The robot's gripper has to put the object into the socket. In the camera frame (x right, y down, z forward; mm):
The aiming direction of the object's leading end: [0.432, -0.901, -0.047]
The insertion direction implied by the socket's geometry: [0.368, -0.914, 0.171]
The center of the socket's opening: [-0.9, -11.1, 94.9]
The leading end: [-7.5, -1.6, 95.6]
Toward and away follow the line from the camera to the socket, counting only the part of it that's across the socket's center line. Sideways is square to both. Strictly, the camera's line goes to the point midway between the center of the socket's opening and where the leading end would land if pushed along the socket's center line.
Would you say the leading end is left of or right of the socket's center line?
Left

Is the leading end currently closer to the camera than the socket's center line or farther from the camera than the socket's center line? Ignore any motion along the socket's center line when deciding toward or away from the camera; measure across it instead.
Farther

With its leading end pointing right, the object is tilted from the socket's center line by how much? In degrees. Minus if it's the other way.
3

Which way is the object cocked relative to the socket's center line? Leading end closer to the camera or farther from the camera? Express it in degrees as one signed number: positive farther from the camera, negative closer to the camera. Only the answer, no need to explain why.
-13
